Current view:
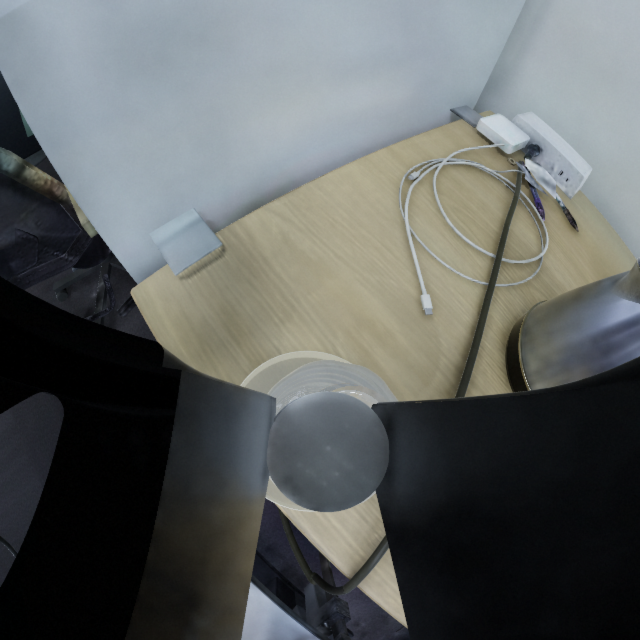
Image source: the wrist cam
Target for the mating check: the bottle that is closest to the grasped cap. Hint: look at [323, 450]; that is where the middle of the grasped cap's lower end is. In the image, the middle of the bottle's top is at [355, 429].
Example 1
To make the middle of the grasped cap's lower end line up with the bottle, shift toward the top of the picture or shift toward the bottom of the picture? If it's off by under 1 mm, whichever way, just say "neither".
up
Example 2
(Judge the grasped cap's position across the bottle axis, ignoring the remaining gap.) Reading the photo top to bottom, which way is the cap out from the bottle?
Toward the bottom
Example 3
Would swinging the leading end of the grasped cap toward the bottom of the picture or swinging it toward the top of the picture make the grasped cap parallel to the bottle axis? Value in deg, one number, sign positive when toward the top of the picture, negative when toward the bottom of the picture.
0
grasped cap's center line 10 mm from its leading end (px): [328, 452]
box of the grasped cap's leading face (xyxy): [264, 393, 380, 506]
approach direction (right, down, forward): [-0.10, 0.36, 0.93]
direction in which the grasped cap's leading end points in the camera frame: [-0.09, 0.36, 0.93]
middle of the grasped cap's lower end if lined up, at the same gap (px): [361, 428]
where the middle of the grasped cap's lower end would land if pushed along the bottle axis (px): [320, 449]
